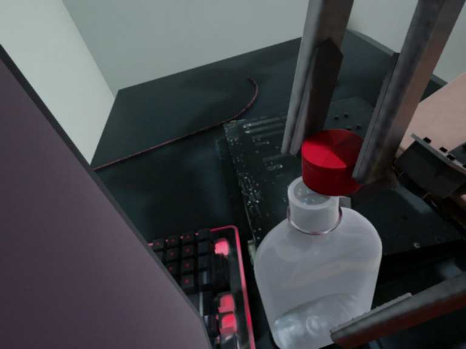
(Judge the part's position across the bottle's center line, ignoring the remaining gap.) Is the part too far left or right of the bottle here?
right

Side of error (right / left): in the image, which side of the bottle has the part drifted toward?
Right

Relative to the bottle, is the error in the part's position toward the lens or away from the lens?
Away from the lens
